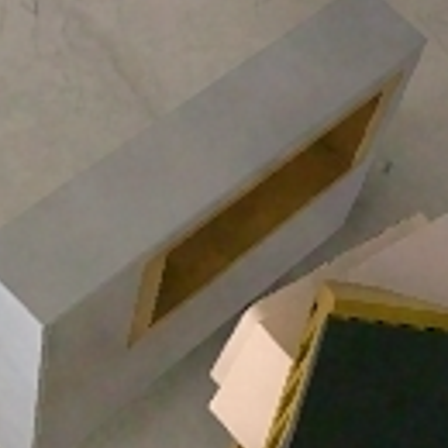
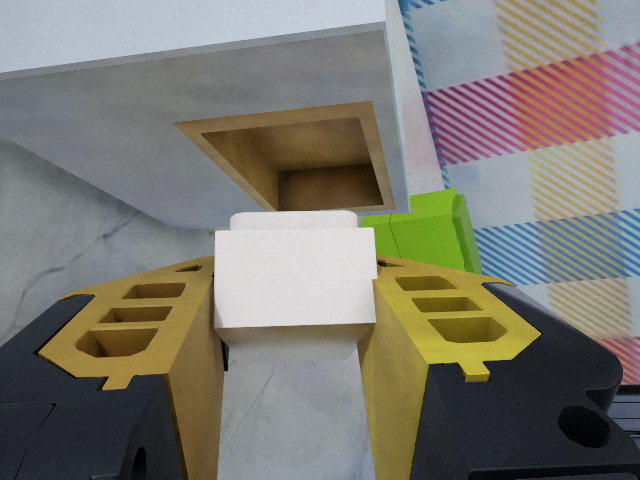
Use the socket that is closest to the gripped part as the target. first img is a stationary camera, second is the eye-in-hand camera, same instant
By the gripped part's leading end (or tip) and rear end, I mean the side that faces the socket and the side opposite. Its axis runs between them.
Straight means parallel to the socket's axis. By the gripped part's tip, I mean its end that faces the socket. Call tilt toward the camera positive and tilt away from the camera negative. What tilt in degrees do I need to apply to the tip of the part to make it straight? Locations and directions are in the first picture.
+4°
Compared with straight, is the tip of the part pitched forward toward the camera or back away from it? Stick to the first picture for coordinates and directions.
The tip is pitched back away from the camera.
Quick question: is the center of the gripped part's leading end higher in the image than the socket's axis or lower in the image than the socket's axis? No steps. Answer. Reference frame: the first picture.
lower
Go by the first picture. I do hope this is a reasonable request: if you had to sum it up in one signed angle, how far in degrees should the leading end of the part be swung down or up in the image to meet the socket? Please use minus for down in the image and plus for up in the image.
-3°
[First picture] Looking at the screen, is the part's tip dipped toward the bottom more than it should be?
No
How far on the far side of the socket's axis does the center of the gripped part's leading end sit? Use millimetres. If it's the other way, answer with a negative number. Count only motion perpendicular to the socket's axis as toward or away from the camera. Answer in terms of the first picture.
2
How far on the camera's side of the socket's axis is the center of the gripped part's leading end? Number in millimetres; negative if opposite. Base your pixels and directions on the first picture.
-2
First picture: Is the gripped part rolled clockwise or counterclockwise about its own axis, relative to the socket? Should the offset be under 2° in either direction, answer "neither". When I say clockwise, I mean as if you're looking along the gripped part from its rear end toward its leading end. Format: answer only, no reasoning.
clockwise
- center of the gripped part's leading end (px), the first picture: [319, 289]
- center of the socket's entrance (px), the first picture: [268, 206]
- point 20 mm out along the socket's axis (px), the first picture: [331, 267]
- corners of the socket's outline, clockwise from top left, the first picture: [167, 253], [384, 88], [349, 169], [148, 328]
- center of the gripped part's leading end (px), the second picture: [292, 252]
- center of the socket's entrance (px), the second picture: [309, 175]
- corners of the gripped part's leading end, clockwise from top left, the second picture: [228, 211], [358, 209], [335, 278], [246, 281]
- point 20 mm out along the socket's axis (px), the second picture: [311, 249]
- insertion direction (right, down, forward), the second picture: [-0.03, -0.97, 0.22]
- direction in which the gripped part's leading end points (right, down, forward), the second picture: [-0.04, -0.95, 0.31]
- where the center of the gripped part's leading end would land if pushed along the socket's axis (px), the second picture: [291, 172]
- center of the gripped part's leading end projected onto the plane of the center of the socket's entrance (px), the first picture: [252, 225]
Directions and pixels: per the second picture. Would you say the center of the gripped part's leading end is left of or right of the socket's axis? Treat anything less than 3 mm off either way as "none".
left
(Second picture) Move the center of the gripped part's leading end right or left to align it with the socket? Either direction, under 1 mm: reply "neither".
right
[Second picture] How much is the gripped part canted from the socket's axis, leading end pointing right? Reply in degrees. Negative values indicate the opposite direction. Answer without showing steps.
-1
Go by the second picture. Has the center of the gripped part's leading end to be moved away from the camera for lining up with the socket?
yes
